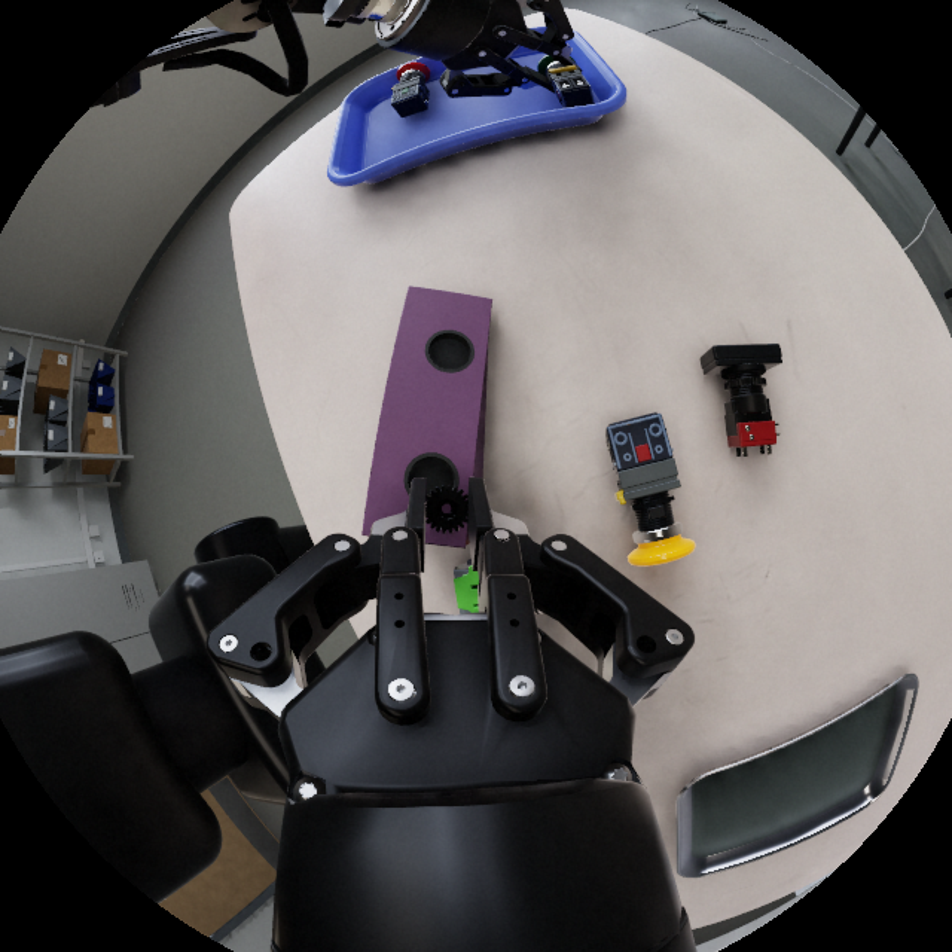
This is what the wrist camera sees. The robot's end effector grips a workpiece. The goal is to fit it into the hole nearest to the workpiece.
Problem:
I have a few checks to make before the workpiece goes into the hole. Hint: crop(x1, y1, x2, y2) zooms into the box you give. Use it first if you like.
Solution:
crop(380, 390, 590, 600)
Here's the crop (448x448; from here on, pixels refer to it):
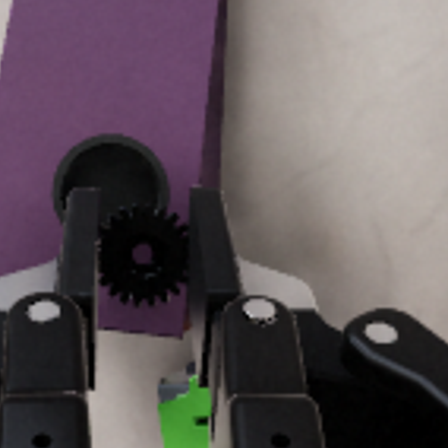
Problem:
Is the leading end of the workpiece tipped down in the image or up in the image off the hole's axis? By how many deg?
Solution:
Up, 7°
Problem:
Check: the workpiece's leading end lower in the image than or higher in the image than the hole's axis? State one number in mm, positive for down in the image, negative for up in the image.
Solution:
16.1
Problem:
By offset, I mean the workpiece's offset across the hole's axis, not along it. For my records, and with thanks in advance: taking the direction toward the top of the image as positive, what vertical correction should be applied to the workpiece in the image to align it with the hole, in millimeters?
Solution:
+16.1 mm
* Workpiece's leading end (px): (141, 252)
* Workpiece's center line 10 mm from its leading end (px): (143, 254)
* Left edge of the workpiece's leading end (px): (92, 251)
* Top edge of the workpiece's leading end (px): (142, 203)
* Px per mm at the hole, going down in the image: 4.1
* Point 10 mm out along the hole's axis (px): (112, 185)
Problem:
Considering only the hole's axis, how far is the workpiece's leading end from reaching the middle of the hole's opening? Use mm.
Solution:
Can't tell exactly when looking along the axis: about 1 to 21 mm. A side view would settle it.
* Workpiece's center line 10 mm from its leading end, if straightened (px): (145, 249)
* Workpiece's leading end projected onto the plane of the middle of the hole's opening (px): (135, 258)
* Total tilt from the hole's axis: 7°
